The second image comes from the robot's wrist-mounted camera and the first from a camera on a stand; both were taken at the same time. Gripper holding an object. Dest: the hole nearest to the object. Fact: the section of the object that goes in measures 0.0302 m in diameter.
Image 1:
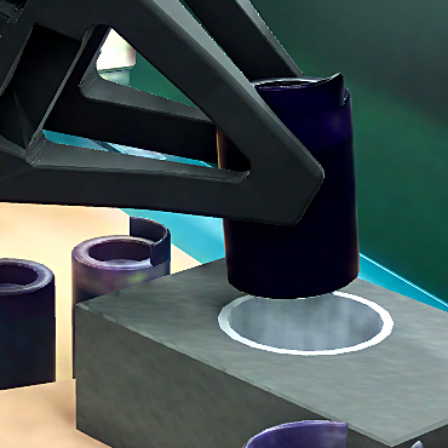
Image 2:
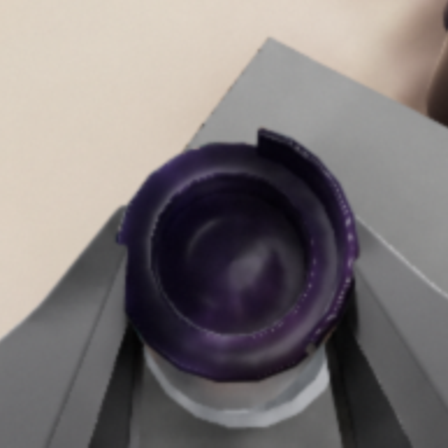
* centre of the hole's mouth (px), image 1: (305, 320)
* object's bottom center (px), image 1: (293, 275)
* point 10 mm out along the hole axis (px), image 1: (306, 279)
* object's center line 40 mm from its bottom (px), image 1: (283, 108)
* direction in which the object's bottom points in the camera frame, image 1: [0.07, 0.94, 0.35]
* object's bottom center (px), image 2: (229, 314)
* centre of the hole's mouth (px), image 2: (241, 309)
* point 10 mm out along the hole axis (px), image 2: (241, 293)
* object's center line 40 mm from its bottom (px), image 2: (231, 257)
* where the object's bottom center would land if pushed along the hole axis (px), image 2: (230, 328)
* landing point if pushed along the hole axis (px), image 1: (292, 315)

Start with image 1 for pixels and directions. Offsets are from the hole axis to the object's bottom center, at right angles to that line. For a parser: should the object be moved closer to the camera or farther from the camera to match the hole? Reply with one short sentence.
It should be moved closer to the camera.

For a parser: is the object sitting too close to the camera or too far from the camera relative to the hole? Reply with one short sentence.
It is too far from the camera.

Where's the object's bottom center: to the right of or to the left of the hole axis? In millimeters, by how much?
left, 3.1 mm

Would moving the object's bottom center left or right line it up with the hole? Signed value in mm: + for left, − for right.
-3.1

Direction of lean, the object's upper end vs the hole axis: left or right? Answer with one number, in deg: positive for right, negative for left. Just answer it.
-5

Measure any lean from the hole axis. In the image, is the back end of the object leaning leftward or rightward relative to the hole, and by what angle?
Leftward, 5°
